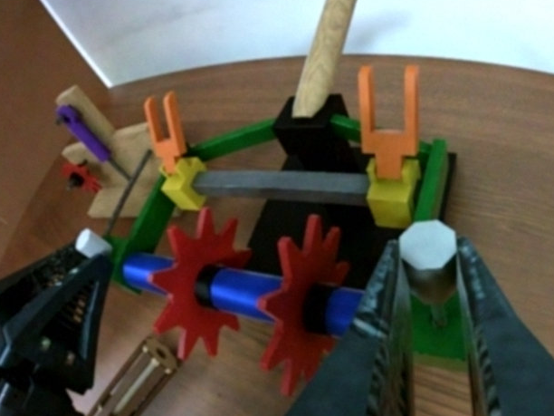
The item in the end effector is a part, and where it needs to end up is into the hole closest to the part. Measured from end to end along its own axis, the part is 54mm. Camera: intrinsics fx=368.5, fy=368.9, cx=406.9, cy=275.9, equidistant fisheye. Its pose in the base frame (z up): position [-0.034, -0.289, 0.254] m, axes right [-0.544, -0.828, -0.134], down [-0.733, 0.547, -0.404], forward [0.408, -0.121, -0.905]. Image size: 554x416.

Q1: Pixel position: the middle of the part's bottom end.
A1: (439, 319)
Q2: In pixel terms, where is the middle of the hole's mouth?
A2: (439, 319)
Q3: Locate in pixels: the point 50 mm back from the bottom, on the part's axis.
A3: (429, 252)
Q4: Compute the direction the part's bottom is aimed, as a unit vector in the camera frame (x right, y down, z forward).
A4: [0.13, 0.45, 0.88]
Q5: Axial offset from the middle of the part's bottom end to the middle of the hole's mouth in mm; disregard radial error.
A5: 1.2 mm
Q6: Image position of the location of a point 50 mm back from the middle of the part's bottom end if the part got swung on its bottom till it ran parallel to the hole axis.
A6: (428, 261)
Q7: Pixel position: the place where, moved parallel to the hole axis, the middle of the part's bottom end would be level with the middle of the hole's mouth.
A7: (439, 320)
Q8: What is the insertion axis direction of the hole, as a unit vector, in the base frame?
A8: [0.00, 0.00, -1.00]
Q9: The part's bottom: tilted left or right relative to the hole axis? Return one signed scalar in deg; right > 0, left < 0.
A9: -1
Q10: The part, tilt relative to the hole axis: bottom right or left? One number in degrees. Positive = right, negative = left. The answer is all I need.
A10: -1
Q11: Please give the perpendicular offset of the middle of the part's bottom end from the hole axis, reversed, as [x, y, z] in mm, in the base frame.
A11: [0.3, -0.1, 0.0]
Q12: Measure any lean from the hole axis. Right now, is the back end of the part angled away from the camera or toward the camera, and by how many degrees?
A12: Away from the camera, 3 degrees
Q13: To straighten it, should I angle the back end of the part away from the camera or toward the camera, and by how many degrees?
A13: Toward the camera, 3 degrees
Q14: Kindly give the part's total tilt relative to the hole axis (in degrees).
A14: 3 degrees
